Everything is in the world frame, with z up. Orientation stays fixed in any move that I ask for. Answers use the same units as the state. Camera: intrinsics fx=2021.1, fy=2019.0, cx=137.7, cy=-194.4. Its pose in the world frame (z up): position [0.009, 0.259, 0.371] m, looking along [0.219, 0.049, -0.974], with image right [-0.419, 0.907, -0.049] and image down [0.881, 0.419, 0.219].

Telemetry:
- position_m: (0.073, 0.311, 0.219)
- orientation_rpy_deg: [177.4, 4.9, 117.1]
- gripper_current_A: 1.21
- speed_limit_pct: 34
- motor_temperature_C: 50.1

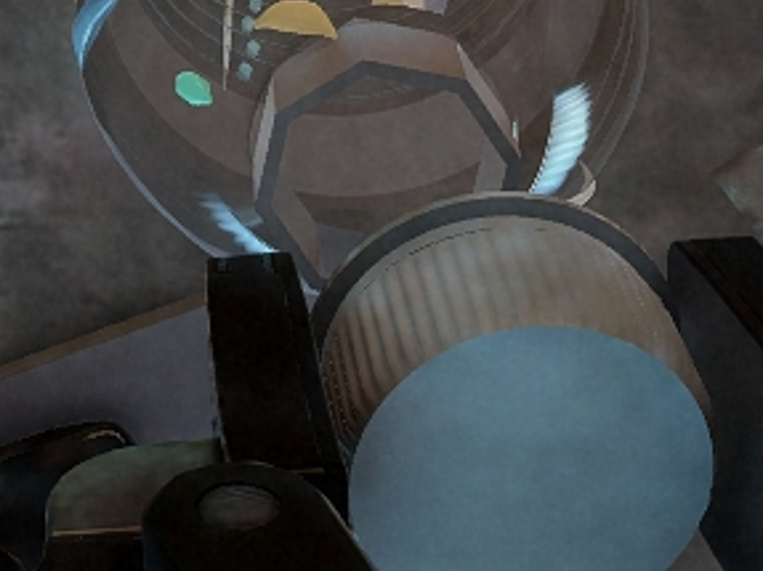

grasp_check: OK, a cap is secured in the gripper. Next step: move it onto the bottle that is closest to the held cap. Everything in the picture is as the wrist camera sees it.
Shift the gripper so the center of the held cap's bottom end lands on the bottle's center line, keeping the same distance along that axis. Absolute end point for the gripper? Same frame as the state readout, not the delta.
(0.071, 0.303, 0.219)
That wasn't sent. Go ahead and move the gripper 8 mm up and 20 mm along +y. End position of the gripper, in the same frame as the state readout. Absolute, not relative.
(0.073, 0.331, 0.227)
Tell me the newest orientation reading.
[177.4, 4.9, 117.1]
